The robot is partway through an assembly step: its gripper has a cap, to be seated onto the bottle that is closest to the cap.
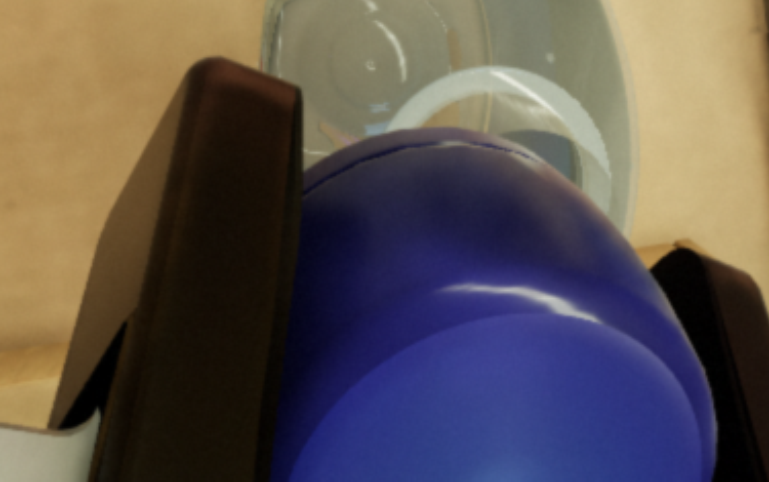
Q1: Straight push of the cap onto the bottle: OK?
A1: Not yet. Tilt the cap's back end 4° to the left and 12° toward the top of the picture, pivoting on its leading end. Move the cap 18.1 mm to the right and 5.0 mm toward the bottom of the picture. Then push it straight on.

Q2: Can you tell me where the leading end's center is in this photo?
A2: (416, 302)

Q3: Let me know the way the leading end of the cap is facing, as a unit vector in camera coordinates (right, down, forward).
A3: [-0.23, -0.25, 0.94]

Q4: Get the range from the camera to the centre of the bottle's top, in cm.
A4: 12.1 cm

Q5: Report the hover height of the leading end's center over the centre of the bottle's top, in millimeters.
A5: 36.3 mm

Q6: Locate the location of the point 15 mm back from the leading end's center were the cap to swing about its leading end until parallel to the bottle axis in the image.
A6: (450, 384)

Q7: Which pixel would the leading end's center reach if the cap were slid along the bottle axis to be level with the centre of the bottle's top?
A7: (370, 191)
